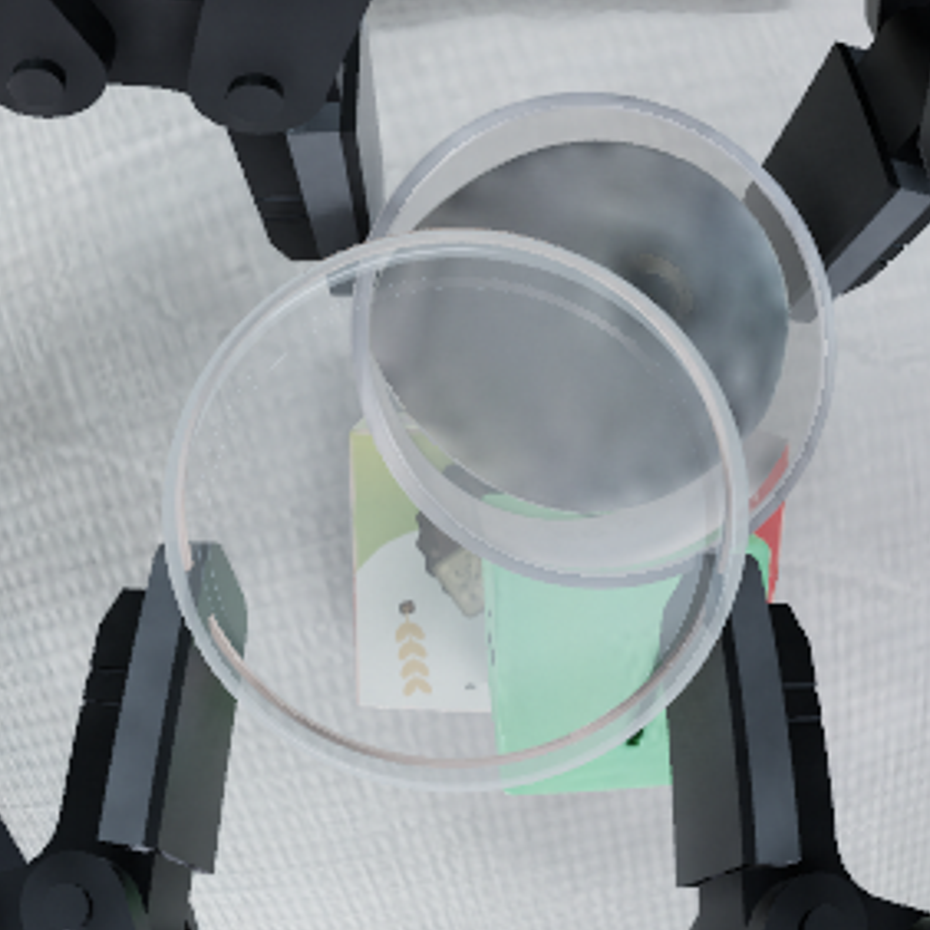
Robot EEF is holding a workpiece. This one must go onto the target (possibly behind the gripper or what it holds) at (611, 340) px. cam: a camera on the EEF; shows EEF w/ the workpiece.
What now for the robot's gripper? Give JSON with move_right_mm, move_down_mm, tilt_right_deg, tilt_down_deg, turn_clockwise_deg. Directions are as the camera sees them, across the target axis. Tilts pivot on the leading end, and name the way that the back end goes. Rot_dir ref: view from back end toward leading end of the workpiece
{"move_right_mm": 17.0, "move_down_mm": -20.8, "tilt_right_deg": -1, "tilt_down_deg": -4, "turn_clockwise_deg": 0}
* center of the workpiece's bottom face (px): (457, 526)
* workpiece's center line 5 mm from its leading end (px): (459, 542)
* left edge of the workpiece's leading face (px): (176, 521)
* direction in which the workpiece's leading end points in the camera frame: [0.09, -0.38, 0.92]
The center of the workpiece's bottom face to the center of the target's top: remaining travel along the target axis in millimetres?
Hard to tell from nearly end-on: roughly 0 to 10 mm. A look from the side would help.
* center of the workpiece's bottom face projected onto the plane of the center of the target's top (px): (456, 516)
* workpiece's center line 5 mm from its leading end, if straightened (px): (458, 538)
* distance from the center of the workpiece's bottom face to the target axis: 26.9 mm
